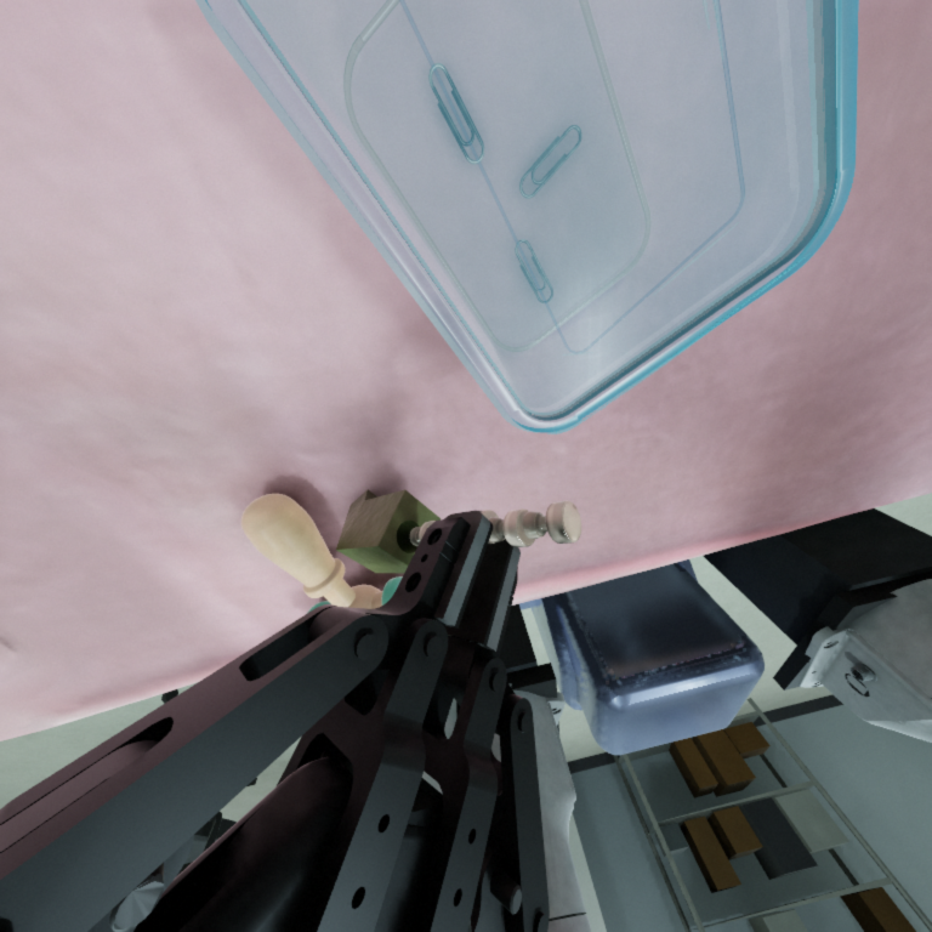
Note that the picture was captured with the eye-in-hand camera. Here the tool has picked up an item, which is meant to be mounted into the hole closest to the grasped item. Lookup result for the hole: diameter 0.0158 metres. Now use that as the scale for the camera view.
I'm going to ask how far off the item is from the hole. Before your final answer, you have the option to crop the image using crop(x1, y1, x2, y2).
crop(350, 470, 480, 600)
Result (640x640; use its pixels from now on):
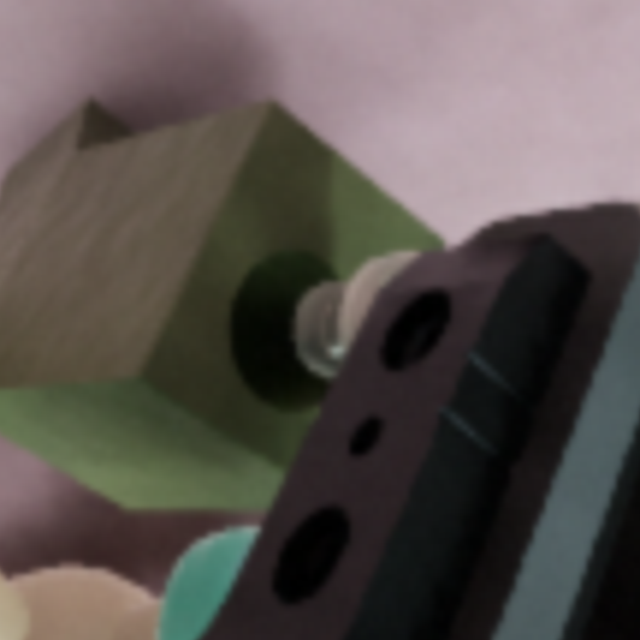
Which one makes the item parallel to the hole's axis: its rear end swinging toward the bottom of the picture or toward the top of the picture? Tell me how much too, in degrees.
1° up
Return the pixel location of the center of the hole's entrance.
(295, 329)
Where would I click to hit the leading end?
(324, 330)
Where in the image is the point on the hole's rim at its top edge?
(289, 249)
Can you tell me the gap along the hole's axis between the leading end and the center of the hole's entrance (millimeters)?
2.5
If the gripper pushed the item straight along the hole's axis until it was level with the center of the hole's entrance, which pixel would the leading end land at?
(309, 332)
